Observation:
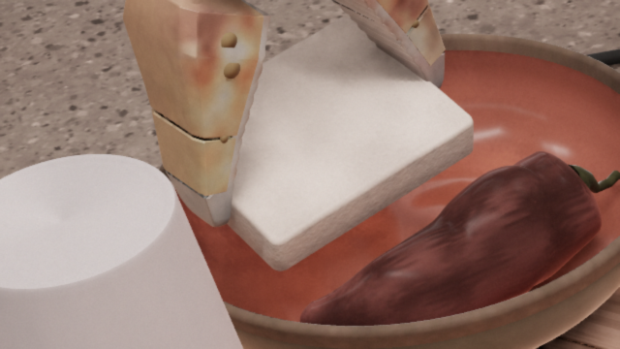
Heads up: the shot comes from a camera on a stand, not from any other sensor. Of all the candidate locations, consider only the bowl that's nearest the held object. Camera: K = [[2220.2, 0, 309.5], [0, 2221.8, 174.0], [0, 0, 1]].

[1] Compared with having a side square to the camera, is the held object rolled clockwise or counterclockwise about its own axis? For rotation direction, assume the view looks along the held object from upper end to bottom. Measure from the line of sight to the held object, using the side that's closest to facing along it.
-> counterclockwise

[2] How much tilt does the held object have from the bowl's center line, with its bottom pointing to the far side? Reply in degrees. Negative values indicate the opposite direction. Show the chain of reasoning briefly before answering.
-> If it were straight, the held object would be seen about 58° from end-on
It's seen about 42° from end-on
Its upper end leans 58 - 42 = 16° to the near side, so its bottom points to the far side
Final answer: 16

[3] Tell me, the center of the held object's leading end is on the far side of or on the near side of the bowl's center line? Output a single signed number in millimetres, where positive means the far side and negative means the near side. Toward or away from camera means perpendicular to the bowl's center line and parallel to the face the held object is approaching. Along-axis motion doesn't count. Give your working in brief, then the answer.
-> Bottom at x=316, y=155, bowl at x=403, y=167
Gap along the axis ≈ 15.5 mm
Pushed straight in, it lands at x=322, y=188
Its miss has a component of 7.9 px to the near side
Scale that way ≈ 1.4 px/mm
Offset = 7.9 / 1.4 = 5.6 mm
Final answer: -5.6

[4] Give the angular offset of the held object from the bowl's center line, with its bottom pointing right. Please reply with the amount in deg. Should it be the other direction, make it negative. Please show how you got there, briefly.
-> Bottom at x=316, y=155
10 mm back along its center line: x=315, y=137
If it were straight, that would be at x=312, y=133
The difference has a component of 2.1 px right
At about 2.63 px/mm, that's 2.1 / 2.63 = 0.8 mm
Its upper end leans asin(0.8 / 10) = 5° that way, so its bottom points left
Final answer: -5

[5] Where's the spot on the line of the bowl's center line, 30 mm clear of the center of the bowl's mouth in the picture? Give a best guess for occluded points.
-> x=392, y=102

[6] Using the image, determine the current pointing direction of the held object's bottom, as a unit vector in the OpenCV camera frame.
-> [0.05, 0.67, 0.74]
